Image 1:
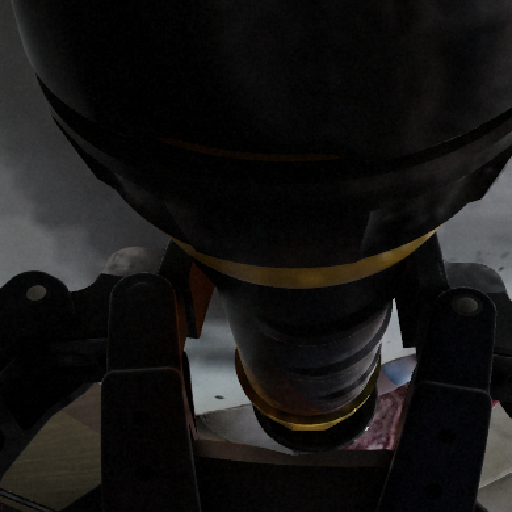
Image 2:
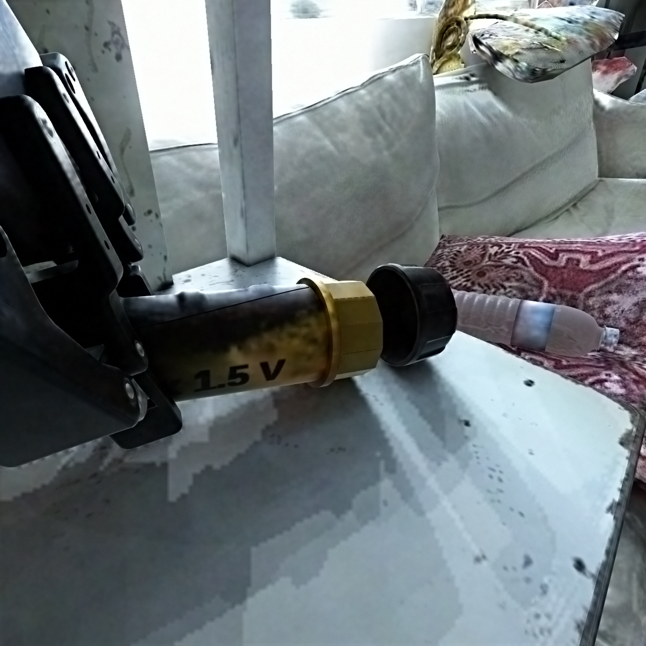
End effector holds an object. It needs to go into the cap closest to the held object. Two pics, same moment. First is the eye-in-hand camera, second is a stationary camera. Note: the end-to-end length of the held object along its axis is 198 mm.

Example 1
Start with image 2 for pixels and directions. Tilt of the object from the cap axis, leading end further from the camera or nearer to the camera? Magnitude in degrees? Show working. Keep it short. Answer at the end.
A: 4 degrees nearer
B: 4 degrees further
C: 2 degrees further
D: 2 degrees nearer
Leading end at (356, 327)
50 mm back along its center line: (256, 339)
If it were straight, that would be at (255, 343)
The difference has a component of 1.0 px nearer to the camera
At about 0.51 px/mm, that's 1.0 / 0.51 = 2.0 mm
Its back end leans asin(2.0 / 50) = 2° that way, so its leading end points further from the camera
Answer: C

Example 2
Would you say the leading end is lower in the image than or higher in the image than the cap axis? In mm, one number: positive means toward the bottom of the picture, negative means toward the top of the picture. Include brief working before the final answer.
Leading end at (356, 327), cap at (387, 315)
Gap along the axis ≈ 19.0 mm
Pushed straight in, it lands at (389, 321)
Its miss has a component of 6.1 px toward the bottom of the picture
Scale that way ≈ 1.97 px/mm
Offset = 6.1 / 1.97 = 3.1 mm
Answer: 3.1

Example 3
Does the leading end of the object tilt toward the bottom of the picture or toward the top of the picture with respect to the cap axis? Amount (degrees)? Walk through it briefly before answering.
Leading end at (356, 327)
50 mm back along its center line: (256, 339)
If it were straight, that would be at (255, 343)
The difference has a component of 4.3 px toward the top of the picture
At about 2.32 px/mm, that's 4.3 / 2.32 = 1.9 mm
Its back end leans asin(1.9 / 50) = 2° that way, so its leading end points toward the bottom of the picture
Answer: 2 degrees down

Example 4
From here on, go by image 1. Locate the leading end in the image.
(308, 376)

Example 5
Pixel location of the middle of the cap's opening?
(315, 394)

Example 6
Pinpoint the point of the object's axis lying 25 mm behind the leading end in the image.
(307, 357)

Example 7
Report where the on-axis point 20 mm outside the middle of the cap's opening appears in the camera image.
(315, 379)

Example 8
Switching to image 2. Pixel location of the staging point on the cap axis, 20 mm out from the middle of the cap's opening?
(353, 321)

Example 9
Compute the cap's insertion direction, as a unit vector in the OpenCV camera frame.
[0.91, -0.14, 0.39]

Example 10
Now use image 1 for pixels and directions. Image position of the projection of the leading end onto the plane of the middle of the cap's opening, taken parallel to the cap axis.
(308, 390)
